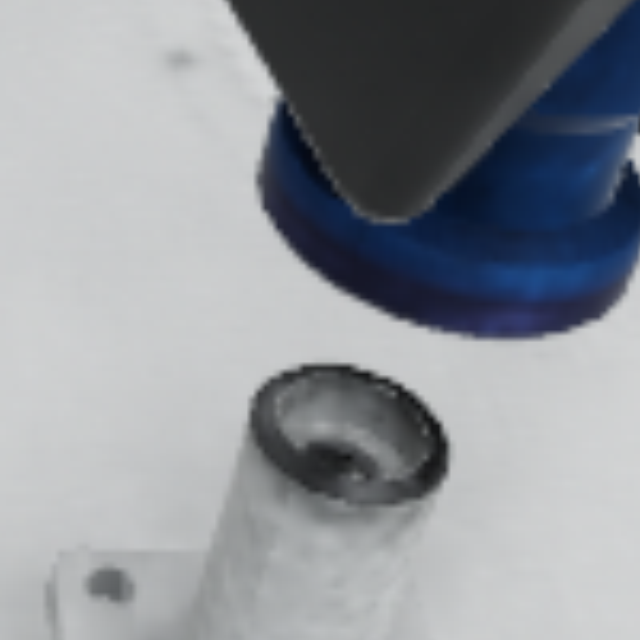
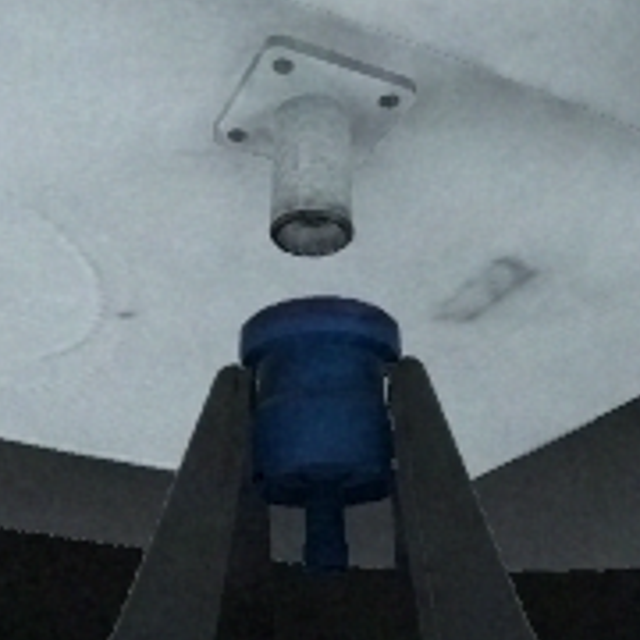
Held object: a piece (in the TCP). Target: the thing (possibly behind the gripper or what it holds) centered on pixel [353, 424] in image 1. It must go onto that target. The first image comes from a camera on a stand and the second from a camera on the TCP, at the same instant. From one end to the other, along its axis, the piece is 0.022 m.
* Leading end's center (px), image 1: (442, 225)
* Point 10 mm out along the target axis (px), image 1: (420, 221)
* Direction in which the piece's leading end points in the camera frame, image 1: [-0.25, 0.85, 0.46]
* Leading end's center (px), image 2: (319, 331)
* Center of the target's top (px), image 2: (311, 237)
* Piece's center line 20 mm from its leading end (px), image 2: (325, 549)
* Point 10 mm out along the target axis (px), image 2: (312, 328)
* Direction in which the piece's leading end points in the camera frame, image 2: [-0.02, -0.81, 0.59]
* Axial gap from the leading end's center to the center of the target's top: 11 mm
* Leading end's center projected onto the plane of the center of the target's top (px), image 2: (319, 228)
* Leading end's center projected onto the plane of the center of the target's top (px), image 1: (365, 455)
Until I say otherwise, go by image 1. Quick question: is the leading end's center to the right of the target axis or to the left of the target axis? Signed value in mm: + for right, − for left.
+1
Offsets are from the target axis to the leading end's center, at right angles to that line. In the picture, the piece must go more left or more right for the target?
More left
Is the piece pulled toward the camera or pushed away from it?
pulled
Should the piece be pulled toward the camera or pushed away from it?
pushed
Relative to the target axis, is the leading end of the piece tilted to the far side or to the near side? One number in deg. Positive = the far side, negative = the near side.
+1
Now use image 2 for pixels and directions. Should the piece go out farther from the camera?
Yes
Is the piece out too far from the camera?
No
